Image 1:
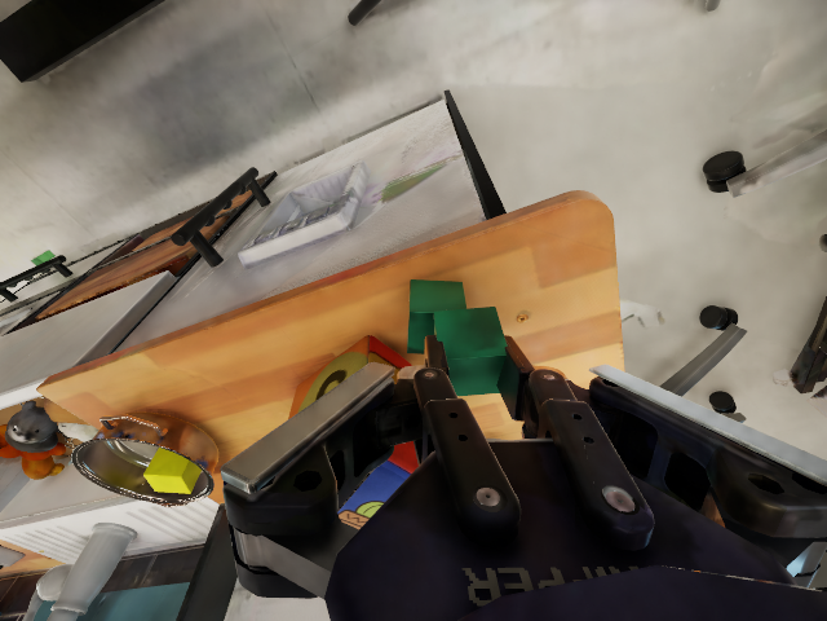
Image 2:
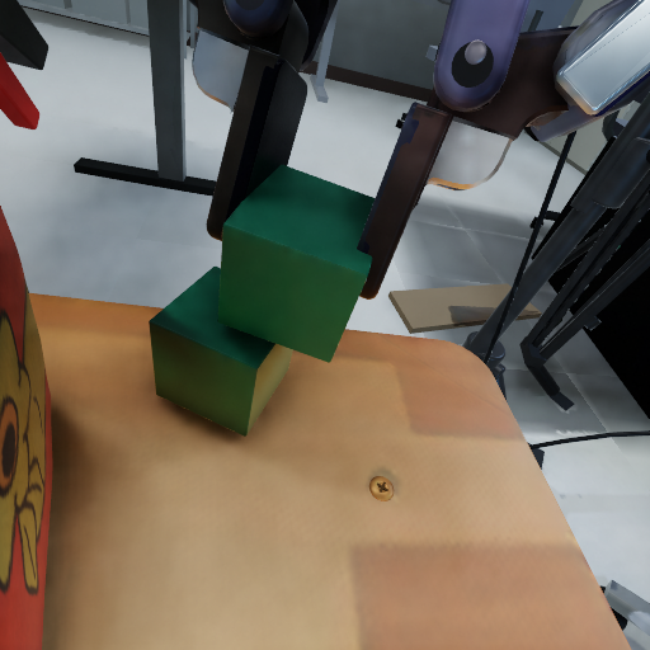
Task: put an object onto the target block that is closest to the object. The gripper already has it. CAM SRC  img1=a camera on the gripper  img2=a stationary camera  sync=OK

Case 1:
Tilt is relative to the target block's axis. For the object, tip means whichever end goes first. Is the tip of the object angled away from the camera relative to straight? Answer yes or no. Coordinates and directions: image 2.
yes

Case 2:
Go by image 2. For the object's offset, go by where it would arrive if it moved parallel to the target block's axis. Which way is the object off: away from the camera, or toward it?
away

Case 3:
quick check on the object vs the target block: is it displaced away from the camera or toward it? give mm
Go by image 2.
away from the camera, 2.6 mm

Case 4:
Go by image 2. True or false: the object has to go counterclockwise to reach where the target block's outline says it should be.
False.

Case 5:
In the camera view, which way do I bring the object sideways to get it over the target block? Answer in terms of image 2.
To the left

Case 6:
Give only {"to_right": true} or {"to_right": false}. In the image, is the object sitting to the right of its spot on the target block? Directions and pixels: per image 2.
{"to_right": true}

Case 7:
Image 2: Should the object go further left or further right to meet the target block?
left

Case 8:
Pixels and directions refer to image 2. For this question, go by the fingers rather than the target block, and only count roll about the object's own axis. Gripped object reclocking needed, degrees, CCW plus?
-5.5°

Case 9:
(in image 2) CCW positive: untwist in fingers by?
-5.5°

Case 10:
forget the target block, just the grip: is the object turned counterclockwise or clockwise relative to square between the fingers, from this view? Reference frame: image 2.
counterclockwise
